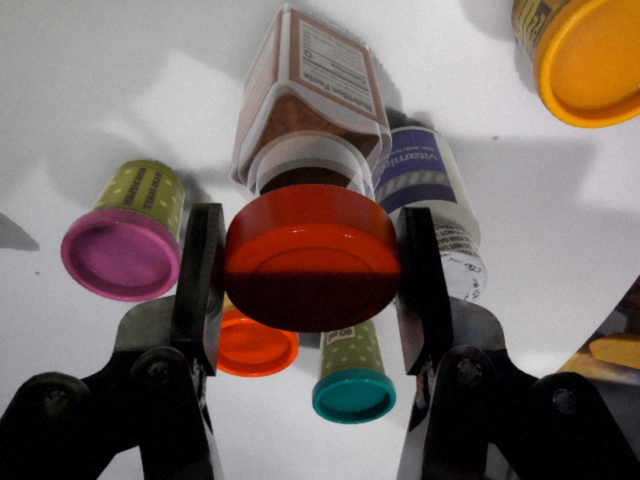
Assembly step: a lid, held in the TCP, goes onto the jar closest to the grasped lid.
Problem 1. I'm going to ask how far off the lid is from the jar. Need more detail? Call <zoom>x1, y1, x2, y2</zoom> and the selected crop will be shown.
<zoom>150, 50, 440, 340</zoom>
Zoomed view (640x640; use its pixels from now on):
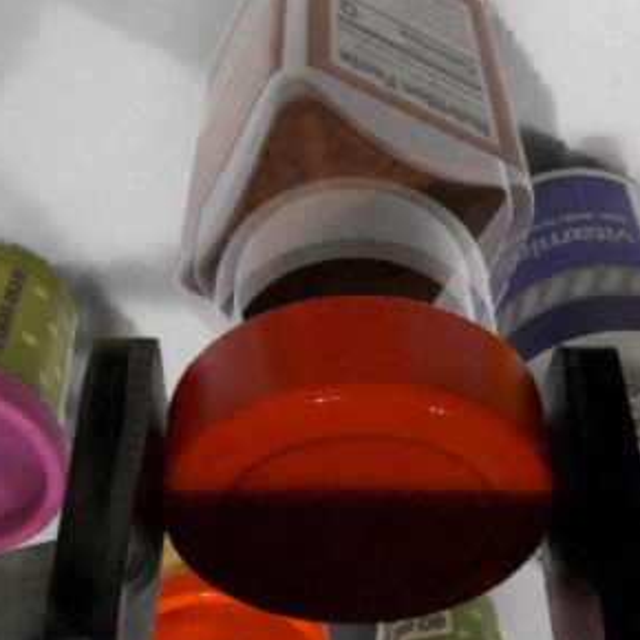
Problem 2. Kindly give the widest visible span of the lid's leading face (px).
375 px
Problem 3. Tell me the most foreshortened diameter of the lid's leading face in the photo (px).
245 px
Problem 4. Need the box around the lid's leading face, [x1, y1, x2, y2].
[168, 294, 542, 538]
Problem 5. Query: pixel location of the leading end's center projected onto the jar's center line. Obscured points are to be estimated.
[356, 449]
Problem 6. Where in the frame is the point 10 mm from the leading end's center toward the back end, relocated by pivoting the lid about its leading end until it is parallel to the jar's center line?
[357, 491]
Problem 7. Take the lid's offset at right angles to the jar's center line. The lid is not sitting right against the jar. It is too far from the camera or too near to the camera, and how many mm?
Too near to the camera, by 3.0 mm.
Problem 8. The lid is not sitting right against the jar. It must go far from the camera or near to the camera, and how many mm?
Far from the camera, by 3.0 mm.
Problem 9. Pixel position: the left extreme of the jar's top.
[207, 368]
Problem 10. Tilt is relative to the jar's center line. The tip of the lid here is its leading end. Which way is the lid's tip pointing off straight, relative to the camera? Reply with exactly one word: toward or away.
toward
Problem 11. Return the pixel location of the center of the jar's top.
[354, 364]
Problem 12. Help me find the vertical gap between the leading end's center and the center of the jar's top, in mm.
16.3 mm
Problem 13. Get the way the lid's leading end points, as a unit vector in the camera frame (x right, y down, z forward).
[-0.03, -0.75, 0.66]
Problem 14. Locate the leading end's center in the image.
[356, 431]
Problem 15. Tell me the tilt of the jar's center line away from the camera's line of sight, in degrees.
38.9°
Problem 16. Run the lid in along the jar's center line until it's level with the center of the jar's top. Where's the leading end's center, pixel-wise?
[353, 346]
